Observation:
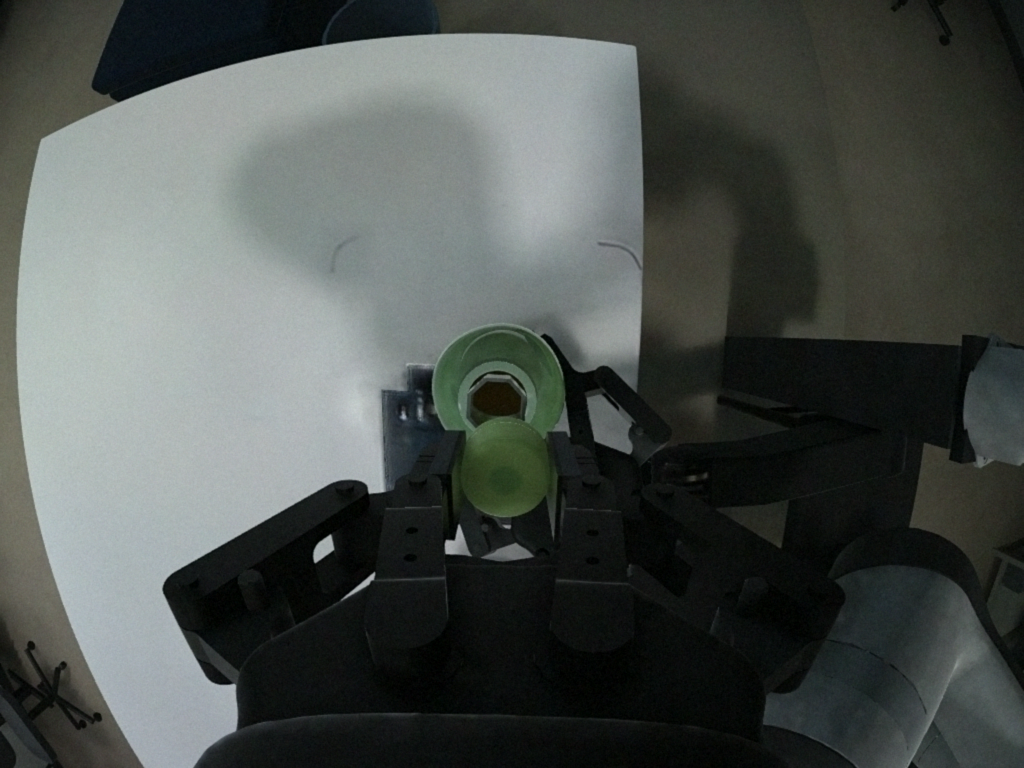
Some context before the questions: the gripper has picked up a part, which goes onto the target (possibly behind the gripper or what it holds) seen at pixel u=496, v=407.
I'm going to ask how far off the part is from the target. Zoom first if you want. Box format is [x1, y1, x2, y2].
[410, 340, 620, 550]
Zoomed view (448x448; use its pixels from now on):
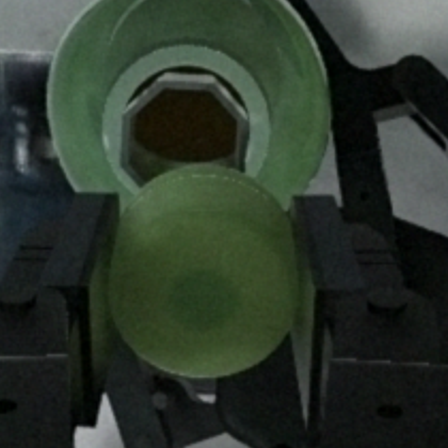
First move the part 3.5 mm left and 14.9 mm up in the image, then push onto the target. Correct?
No. Tilt the part's tail end 10.2° up in the image, pivoting on its leading end. Then make that move, and guide it straight on.
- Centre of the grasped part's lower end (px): (204, 248)
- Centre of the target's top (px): (184, 144)
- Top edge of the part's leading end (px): (204, 165)
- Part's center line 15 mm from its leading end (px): (203, 291)
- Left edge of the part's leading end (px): (115, 247)
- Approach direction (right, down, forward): [-0.02, -0.10, 0.99]
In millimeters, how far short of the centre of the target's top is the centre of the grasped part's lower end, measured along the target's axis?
Can't tell exactly when looking along the axis: probably 0 to 19 mm. A look from the side would help.
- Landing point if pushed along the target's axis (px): (204, 226)
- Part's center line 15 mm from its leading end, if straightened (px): (204, 274)
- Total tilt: 10.3°
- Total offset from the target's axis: 15.3 mm
